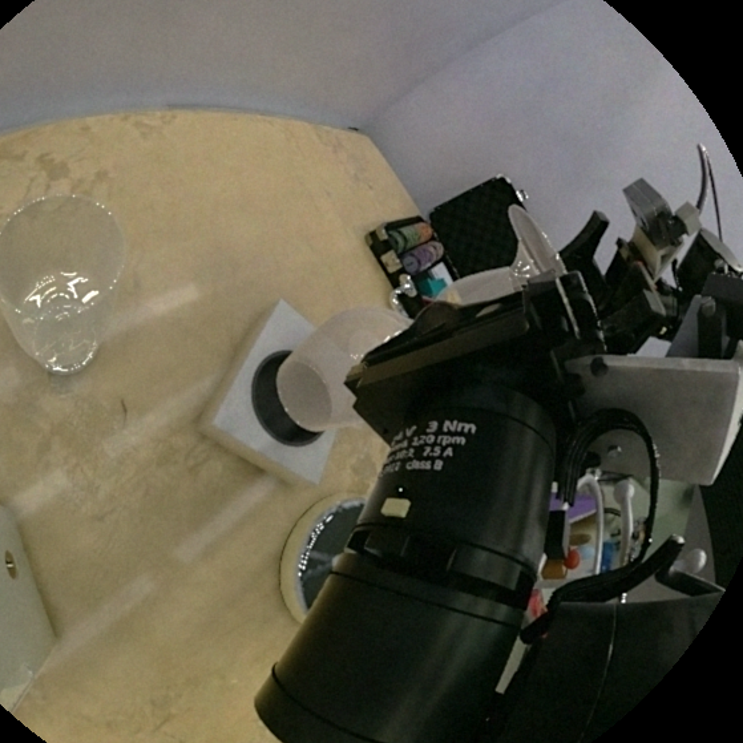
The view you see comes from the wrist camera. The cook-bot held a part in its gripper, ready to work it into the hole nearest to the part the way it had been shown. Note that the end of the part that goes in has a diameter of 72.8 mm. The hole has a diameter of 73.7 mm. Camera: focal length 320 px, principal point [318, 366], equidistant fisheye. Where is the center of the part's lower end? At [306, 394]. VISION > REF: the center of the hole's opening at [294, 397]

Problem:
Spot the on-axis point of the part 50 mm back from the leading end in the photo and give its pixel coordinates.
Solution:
[355, 367]
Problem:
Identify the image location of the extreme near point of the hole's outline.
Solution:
[257, 409]
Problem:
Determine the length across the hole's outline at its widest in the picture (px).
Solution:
91 px
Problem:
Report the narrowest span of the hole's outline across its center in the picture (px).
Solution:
72 px
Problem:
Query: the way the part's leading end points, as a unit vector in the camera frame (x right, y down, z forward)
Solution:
[-0.71, 0.43, 0.56]
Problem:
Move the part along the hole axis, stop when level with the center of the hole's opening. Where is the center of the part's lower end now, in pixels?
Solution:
[299, 396]
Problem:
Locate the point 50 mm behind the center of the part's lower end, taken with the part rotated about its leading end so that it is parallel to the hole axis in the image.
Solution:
[351, 380]
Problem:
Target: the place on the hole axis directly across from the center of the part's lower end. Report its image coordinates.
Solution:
[302, 395]
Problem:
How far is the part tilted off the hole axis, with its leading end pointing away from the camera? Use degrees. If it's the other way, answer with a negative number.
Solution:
-12
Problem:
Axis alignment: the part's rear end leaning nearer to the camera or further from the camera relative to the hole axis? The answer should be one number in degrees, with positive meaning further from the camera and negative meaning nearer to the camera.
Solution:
12
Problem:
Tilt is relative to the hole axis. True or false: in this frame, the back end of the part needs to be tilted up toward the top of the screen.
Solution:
False
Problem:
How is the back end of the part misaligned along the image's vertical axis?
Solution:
Tilted up
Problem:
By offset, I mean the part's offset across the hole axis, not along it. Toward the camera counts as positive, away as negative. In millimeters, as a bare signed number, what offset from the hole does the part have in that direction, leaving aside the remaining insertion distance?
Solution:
-5
